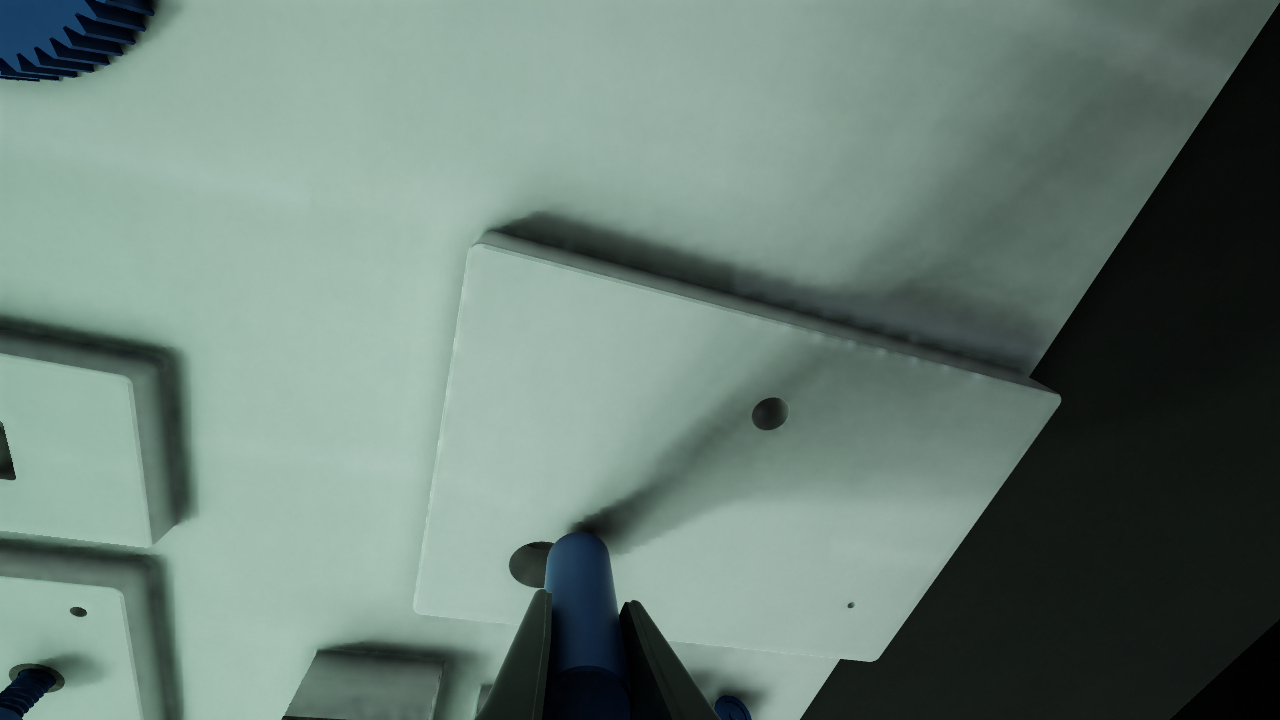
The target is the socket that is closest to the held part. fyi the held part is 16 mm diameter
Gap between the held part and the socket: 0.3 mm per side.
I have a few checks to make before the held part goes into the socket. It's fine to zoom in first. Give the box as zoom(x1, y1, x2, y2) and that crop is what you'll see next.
zoom(430, 400, 750, 720)
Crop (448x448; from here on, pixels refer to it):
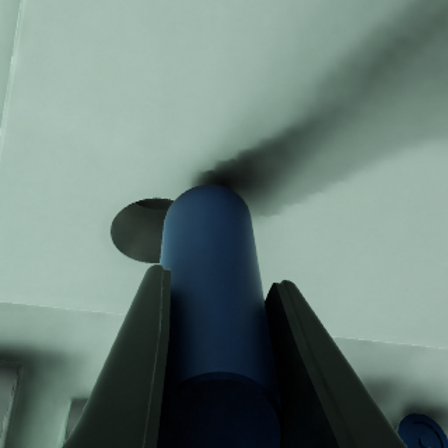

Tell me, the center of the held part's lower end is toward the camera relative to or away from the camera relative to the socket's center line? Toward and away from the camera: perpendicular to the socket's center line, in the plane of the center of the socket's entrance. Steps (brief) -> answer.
Leading end at (208, 225), socket at (156, 231)
Gap along the axis ≈ 5.2 mm
Pushed straight in, it lands at (208, 203)
Its miss has a component of 28.2 px toward the camera
Scale that way ≈ 3.91 px/mm
Offset = 28.2 / 3.91 = 7.2 mm
Final answer: toward

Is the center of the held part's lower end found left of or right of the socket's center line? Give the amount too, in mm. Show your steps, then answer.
Leading end at (208, 225), socket at (156, 231)
Gap along the axis ≈ 5.2 mm
Pushed straight in, it lands at (208, 203)
Its miss has a component of 50.6 px right
Scale that way ≈ 5.3 px/mm
Offset = 50.6 / 5.3 = 9.5 mm
Final answer: 9.5 mm right

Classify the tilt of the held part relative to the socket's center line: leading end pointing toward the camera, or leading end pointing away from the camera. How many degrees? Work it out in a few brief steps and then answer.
If it were straight, the held part would be seen about 47° from end-on
It's seen about 27° from end-on
Its rear end leans 47 - 27 = 20° toward the camera, so its leading end points away from the camera
Final answer: 20° away

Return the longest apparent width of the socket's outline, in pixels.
89

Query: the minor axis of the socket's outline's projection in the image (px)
64

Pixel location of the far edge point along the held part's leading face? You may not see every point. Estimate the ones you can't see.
(205, 267)

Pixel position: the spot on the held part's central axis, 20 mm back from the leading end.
(209, 289)

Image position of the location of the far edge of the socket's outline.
(154, 263)

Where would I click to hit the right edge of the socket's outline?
(200, 231)

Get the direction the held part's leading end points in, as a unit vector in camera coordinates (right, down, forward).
[-0.14, -0.08, 0.99]

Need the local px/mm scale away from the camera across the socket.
3.8

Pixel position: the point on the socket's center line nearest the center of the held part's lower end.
(153, 254)
